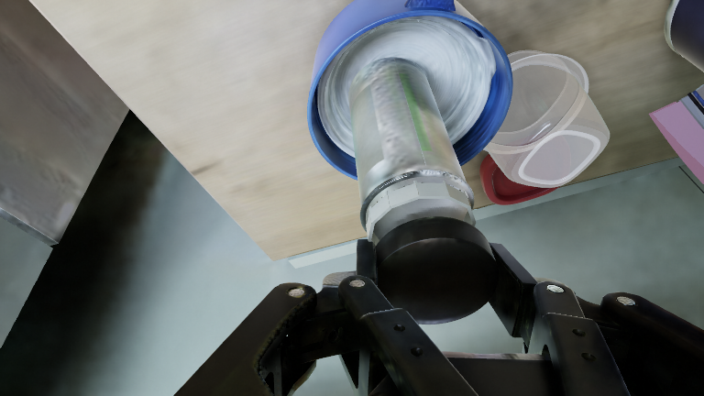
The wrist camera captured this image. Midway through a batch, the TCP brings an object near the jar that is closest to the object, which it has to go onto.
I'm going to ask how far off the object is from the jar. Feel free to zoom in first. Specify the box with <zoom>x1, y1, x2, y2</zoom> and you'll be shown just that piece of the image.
<zoom>340, 130, 560, 350</zoom>
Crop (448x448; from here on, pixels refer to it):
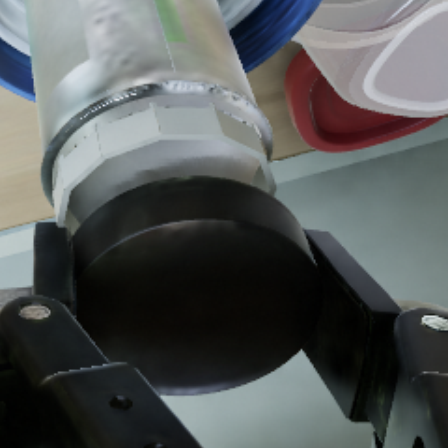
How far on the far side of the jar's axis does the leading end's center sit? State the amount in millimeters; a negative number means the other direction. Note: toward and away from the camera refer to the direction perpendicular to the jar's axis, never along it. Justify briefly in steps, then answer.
Leading end at (183, 271), jar at (165, 206)
Gap along the axis ≈ 8.0 mm
Pushed straight on, it lands at (174, 239)
Its miss has a component of 33.7 px further from the camera
Scale that way ≈ 2.74 px/mm
Offset = 33.7 / 2.74 = 12.3 mm
Final answer: 12.3
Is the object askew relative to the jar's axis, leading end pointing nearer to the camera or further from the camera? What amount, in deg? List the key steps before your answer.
Leading end at (183, 271)
10 mm back along its center line: (191, 308)
If it were straight, that would be at (194, 315)
The difference has a component of 5.7 px nearer to the camera
At about 2.44 px/mm, that's 5.7 / 2.44 = 2.3 mm
Its tail end leans asin(2.3 / 10) = 13° that way, so its leading end points further from the camera
Final answer: 13° further
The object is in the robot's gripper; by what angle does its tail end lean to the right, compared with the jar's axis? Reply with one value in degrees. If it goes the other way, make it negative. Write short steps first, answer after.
Leading end at (183, 271)
10 mm back along its center line: (191, 308)
If it were straight, that would be at (194, 315)
The difference has a component of 1.0 px to the left
At about 5.19 px/mm, that's 1.0 / 5.19 = 0.2 mm
Its tail end leans asin(0.2 / 10) = 1° that way, so its leading end points to the right
Final answer: -1
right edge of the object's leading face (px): (308, 246)
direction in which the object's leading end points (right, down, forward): [0.01, -0.58, 0.82]
